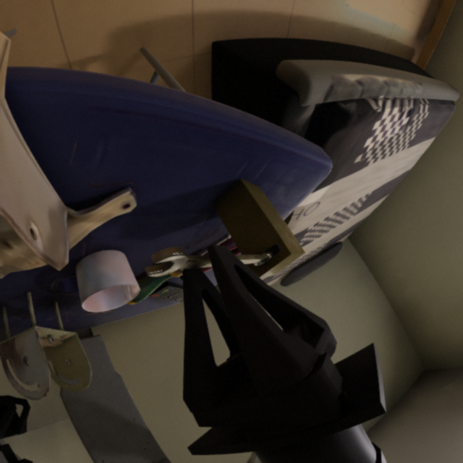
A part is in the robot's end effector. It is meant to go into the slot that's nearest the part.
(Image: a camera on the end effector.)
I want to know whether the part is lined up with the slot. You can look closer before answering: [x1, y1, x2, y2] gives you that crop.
[210, 210, 310, 310]
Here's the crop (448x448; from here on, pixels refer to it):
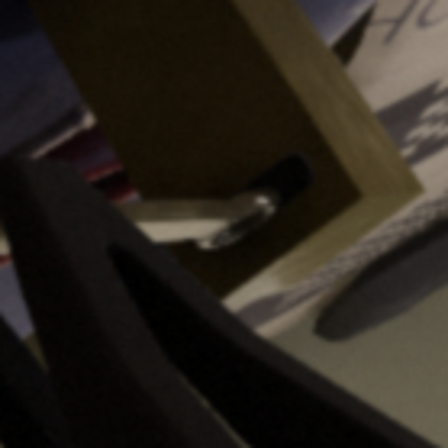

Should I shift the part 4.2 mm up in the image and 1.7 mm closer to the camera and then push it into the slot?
Yes. It's already straight, so go ahead.
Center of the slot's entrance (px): (264, 195)
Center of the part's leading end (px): (257, 216)
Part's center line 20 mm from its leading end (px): (210, 219)
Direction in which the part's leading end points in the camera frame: [0.56, 0.07, 0.83]
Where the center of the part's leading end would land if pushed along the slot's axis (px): (258, 216)
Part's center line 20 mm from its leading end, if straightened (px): (208, 221)
